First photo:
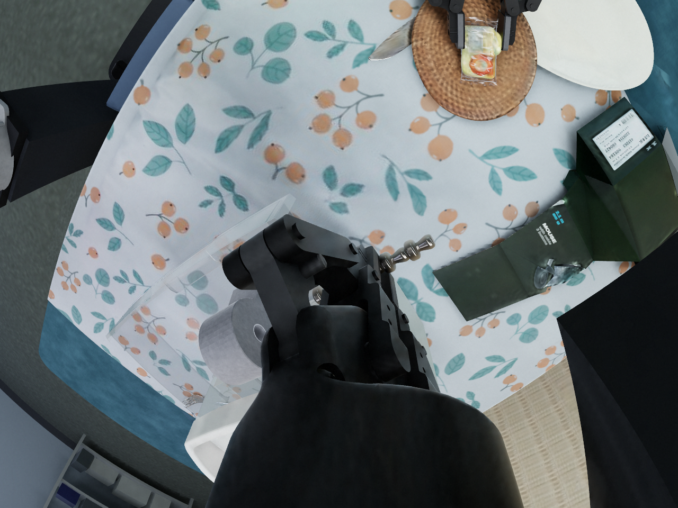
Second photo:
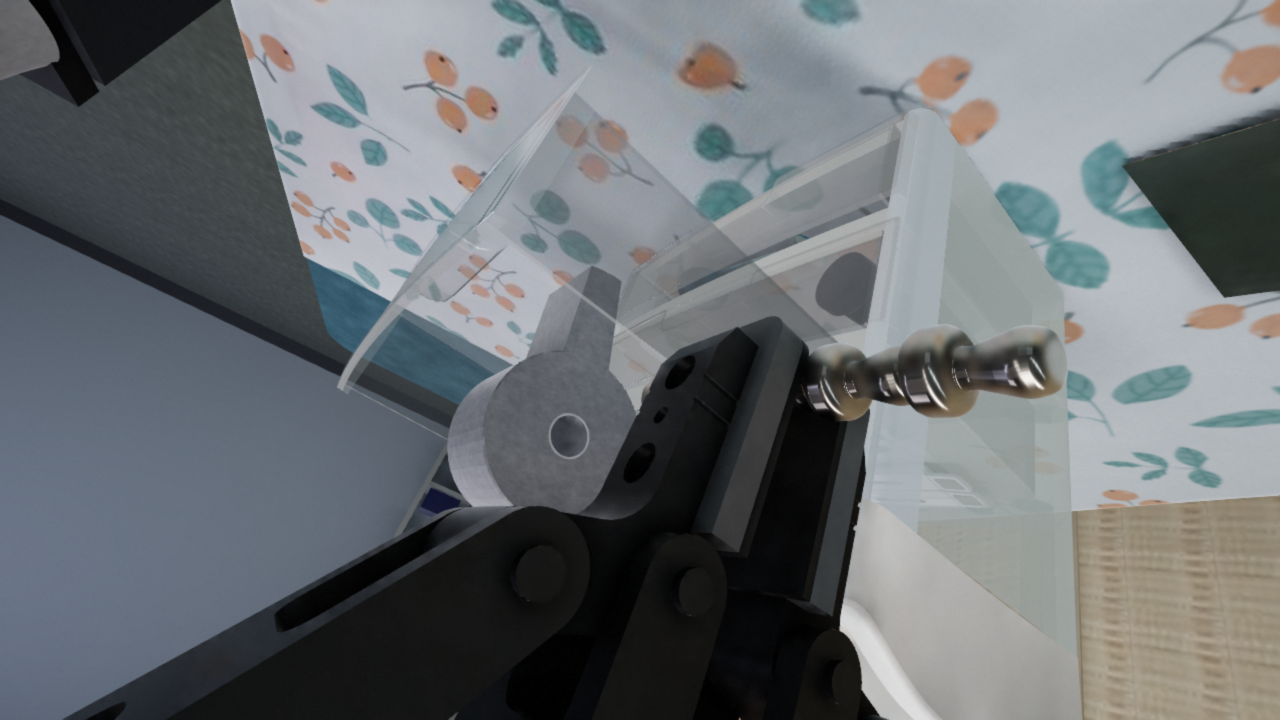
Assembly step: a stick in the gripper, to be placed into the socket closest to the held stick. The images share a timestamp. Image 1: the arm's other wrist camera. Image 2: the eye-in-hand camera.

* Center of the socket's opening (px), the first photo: [260, 333]
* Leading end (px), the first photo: [317, 296]
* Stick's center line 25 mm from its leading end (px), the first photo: [350, 280]
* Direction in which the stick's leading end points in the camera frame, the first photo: [-0.81, 0.44, 0.39]
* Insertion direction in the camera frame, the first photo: [-0.84, 0.47, 0.28]
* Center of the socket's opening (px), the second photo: [569, 435]
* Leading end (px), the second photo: [660, 400]
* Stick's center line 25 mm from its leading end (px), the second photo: [731, 393]
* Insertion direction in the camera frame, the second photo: [-0.58, 0.21, 0.79]
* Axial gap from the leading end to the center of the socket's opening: 49.8 mm
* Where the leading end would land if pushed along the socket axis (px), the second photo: [561, 425]
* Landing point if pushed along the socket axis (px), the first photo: [257, 327]
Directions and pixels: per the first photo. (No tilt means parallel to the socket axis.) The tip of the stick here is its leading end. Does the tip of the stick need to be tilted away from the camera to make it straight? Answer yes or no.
no
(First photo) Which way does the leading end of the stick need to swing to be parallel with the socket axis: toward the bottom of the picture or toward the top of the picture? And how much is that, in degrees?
Down, 2 deg
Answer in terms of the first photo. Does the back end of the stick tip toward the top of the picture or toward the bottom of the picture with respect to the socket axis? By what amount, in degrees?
Down, 2 deg
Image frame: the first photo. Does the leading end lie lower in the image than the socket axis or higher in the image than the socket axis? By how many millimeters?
Higher, 4.3 mm
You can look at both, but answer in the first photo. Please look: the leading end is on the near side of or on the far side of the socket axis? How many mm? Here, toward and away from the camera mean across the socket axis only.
Near side, 0.3 mm
